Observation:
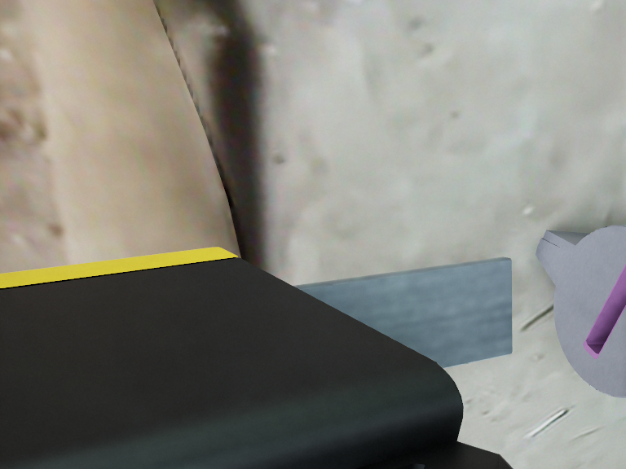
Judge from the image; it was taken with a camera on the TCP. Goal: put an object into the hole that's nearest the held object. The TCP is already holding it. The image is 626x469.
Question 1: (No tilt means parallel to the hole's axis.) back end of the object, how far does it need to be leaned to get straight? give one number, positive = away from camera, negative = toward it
+2°

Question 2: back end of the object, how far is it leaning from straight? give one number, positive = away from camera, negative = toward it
-2°

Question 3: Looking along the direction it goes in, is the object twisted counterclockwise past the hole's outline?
Yes.

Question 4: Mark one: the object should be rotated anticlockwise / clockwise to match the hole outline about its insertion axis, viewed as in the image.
clockwise

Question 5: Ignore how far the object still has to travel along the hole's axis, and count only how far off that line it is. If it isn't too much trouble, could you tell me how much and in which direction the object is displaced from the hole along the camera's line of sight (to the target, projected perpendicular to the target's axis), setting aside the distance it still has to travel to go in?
2.6 mm toward the camera

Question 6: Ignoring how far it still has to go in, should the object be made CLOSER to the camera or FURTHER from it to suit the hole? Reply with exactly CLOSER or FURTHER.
FURTHER

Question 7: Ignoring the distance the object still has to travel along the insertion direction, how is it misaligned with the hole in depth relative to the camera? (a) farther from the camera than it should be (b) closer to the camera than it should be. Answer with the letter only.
b

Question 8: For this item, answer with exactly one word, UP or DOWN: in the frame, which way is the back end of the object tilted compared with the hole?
DOWN

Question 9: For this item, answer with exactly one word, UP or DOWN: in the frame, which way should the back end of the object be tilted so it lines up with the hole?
UP

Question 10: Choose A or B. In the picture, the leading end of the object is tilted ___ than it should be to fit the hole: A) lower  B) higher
B
